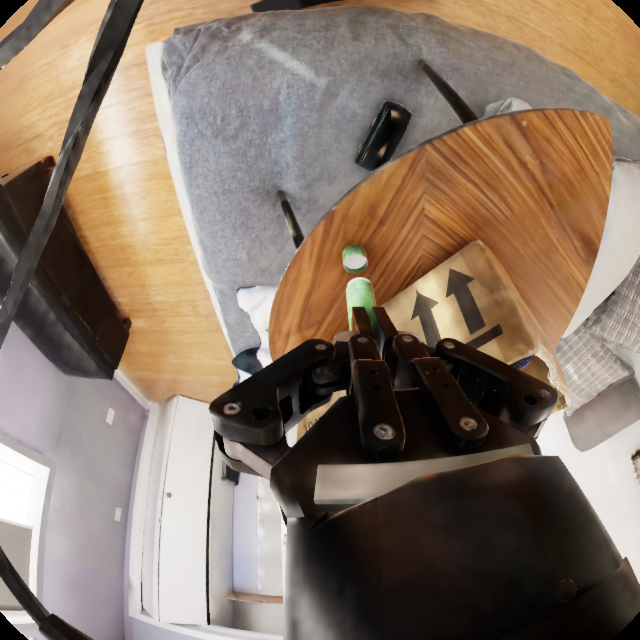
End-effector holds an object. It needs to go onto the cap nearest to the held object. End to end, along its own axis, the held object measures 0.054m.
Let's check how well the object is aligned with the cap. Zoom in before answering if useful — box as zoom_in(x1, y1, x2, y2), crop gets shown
zoom_in(300, 220, 400, 320)
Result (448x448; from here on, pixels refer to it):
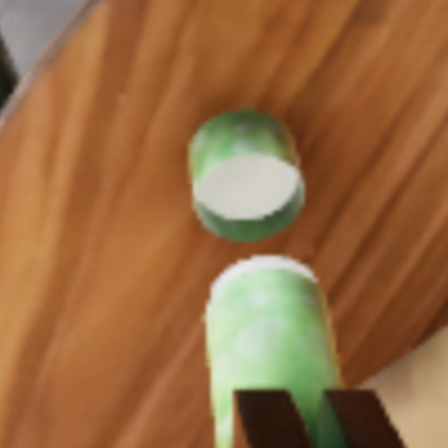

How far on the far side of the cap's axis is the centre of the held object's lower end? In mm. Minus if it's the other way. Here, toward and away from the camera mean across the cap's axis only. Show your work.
Leading end at (263, 291), cap at (247, 181)
Gap along the axis ≈ 28.9 mm
Pushed straight on, it lands at (242, 173)
Its miss has a component of 9.1 px nearer to the camera
Scale that way ≈ 4.74 px/mm
Offset = 9.1 / 4.74 = 1.9 mm
Answer: -1.9

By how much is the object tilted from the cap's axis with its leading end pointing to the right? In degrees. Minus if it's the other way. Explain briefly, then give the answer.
Leading end at (263, 291)
10 mm back along its center line: (271, 340)
If it were straight, that would be at (271, 339)
The difference has a component of 0.8 px to the left
At about 6.96 px/mm, that's 0.8 / 6.96 = 0.1 mm
Its tail end leans asin(0.1 / 10) = 1° that way, so its leading end points to the right
Answer: 1

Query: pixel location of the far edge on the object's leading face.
(270, 329)

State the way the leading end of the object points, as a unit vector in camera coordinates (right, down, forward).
[-0.02, -0.77, 0.64]

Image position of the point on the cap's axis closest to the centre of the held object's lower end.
(268, 300)

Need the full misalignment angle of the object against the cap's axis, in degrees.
1
